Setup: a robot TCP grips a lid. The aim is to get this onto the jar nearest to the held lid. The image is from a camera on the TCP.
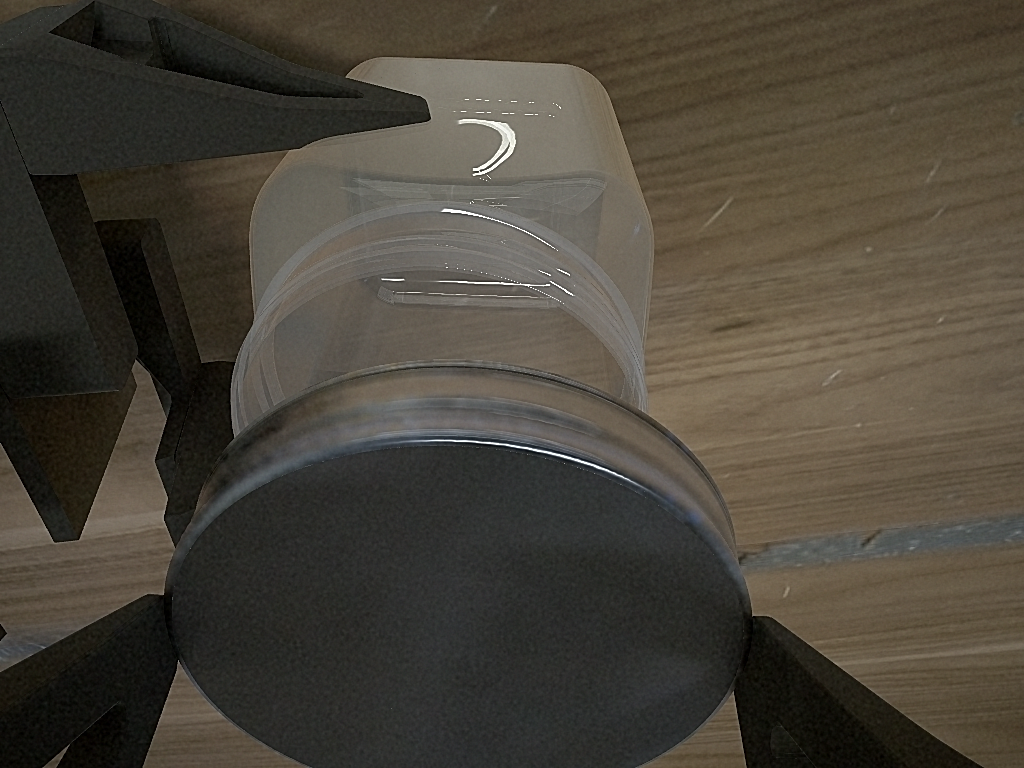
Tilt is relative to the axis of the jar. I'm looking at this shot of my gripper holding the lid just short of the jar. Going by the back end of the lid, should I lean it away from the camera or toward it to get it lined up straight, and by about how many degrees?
Away from the camera, 2°
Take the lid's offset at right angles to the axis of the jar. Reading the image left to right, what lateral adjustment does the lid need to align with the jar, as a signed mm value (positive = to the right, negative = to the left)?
-6.9 mm
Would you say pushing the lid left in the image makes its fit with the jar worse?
No
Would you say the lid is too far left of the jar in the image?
No
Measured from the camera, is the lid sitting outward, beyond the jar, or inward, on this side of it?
Outward
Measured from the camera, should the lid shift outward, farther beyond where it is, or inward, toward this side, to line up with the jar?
Inward
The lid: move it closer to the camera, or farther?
Closer
